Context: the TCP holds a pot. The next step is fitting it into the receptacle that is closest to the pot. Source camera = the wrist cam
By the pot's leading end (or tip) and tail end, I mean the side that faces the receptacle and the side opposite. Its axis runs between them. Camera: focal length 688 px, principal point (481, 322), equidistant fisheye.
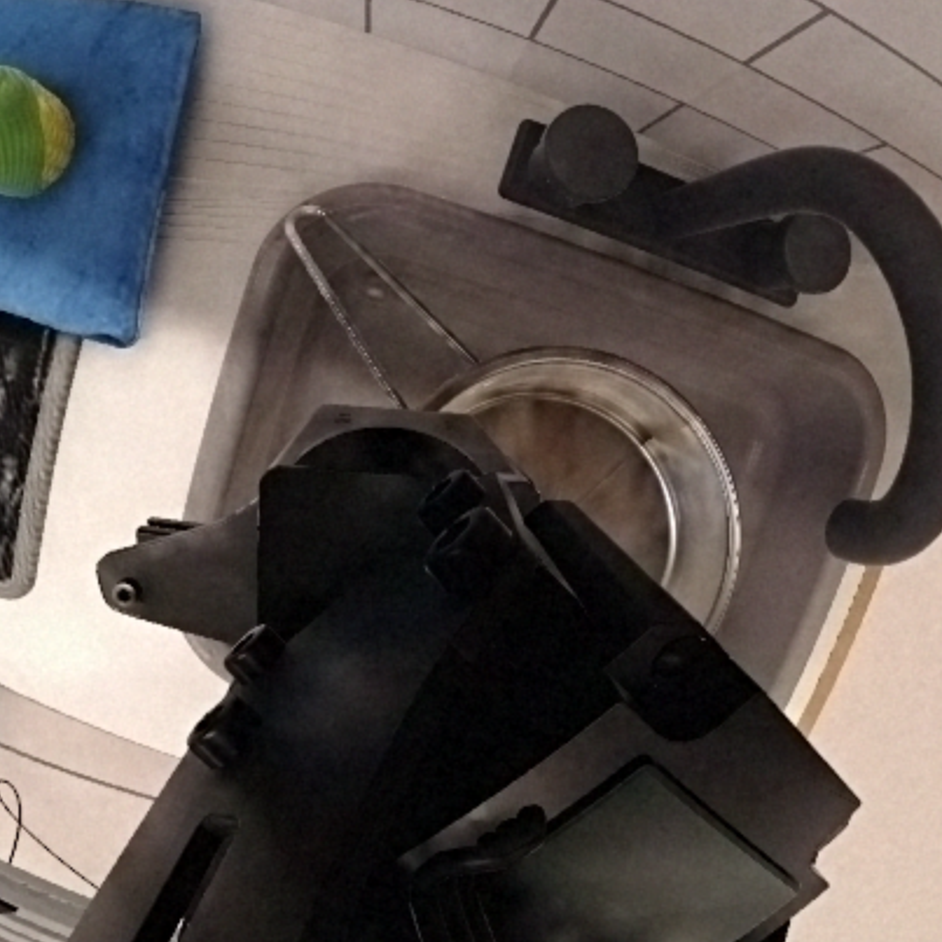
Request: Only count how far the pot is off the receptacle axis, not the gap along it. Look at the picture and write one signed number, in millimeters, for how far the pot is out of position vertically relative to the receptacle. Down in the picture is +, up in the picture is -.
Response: -9.2 mm
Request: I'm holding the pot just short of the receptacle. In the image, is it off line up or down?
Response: up
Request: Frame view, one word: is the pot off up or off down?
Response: up
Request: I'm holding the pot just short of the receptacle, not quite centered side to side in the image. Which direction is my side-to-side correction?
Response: Rightward.
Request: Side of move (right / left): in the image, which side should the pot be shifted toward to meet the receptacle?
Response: Right
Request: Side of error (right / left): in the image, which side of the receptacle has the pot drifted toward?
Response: Left
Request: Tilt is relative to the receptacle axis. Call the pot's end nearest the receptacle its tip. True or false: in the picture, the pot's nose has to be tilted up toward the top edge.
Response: True
